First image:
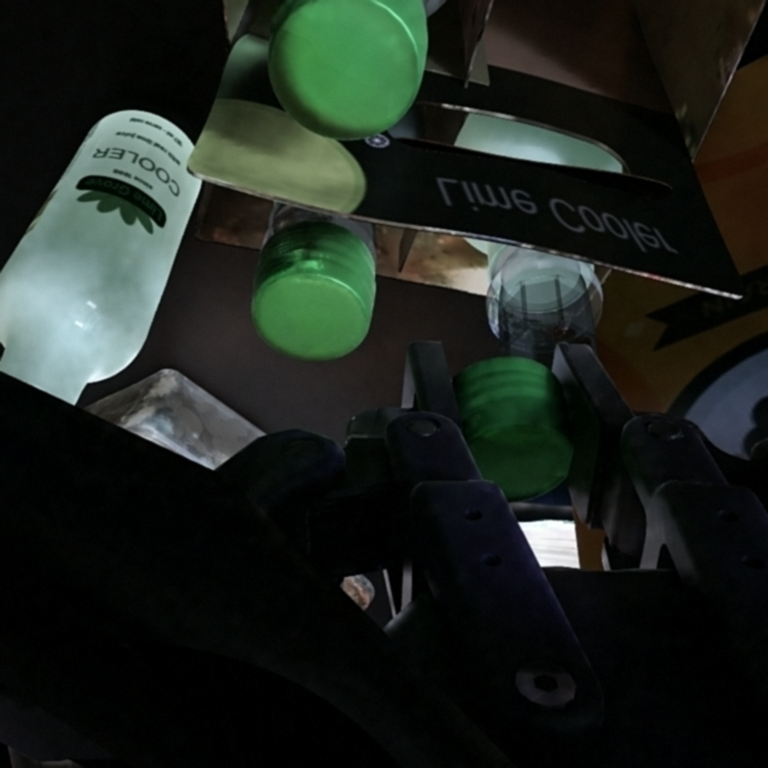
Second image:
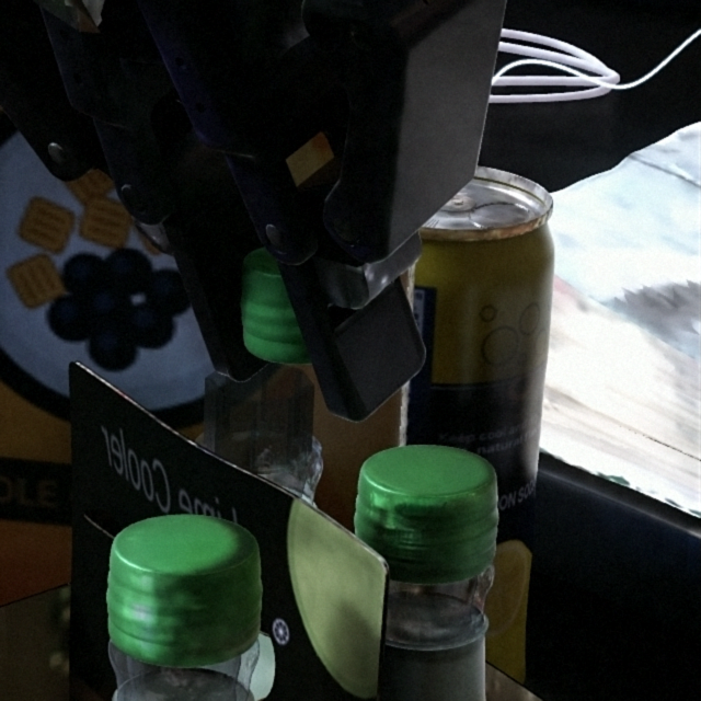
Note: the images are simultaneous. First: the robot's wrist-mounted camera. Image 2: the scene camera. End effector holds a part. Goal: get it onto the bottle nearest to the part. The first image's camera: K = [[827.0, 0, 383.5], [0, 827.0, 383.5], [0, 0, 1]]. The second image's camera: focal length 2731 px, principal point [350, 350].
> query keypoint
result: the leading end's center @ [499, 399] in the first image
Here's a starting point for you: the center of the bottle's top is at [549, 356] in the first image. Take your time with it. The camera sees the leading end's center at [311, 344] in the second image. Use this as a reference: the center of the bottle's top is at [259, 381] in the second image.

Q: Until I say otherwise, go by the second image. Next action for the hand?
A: Tilt the part's rear end 4° right and 3° closer to the camera, pivoting on its leading end. Shift the part 10 mm left and 5 mm farther from the camera. Then guide it straight on.
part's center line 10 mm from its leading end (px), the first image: [506, 436]
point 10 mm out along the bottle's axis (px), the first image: [553, 391]
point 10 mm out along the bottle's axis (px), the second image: [260, 333]
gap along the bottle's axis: 10 mm
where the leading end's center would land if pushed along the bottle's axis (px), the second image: [309, 393]
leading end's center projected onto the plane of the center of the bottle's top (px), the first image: [498, 364]
